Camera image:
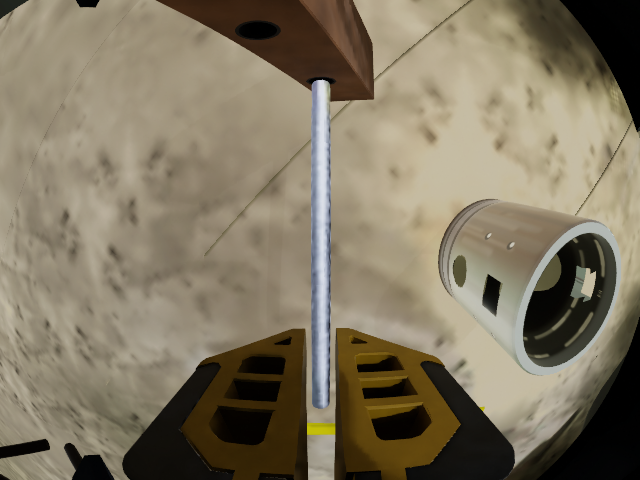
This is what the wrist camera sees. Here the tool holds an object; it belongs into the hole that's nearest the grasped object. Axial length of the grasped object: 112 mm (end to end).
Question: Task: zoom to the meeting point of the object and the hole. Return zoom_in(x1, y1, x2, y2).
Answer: zoom_in(250, 60, 370, 180)
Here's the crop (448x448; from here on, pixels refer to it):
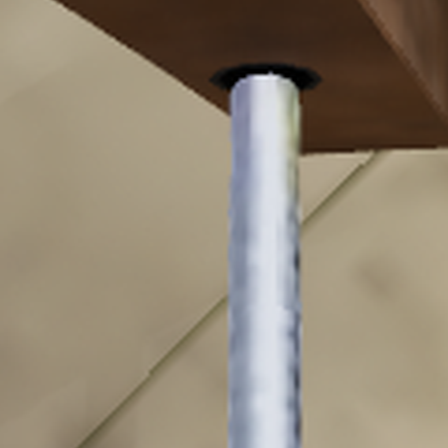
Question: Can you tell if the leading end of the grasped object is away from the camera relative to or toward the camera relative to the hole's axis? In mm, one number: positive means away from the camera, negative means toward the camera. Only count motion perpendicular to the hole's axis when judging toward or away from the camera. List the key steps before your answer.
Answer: Leading end at (264, 86), hole at (266, 79)
Gap along the axis ≈ 3.1 mm
Pushed straight in, it lands at (264, 55)
Its miss has a component of 24.2 px toward the camera
Scale that way ≈ 3.19 px/mm
Offset = 24.2 / 3.19 = 7.6 mm
So: -7.6
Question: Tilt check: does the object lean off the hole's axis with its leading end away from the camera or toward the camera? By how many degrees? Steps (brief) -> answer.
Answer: If it were straight, the object would be seen about 73° from end-on
It's seen about 62° from end-on
Its back end leans 73 - 62 = 11° toward the camera, so its leading end points away from the camera
So: 11° away
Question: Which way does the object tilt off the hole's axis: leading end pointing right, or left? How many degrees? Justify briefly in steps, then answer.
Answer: Leading end at (264, 86)
30 mm back along its center line: (265, 399)
If it were straight, that would be at (265, 407)
The difference has a component of 0.3 px right
At about 11.46 px/mm, that's 0.3 / 11.46 = 0.0 mm
Its back end leans asin(0.0 / 30) = 0° that way
So: 0°
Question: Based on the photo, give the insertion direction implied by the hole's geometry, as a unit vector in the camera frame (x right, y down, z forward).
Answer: [0.00, -0.98, -0.22]
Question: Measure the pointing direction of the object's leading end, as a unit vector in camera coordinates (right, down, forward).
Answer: [0.00, -1.00, -0.03]
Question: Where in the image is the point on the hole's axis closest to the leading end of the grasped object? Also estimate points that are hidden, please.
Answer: (266, 109)
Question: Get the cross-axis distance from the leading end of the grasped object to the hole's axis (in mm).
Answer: 7.6
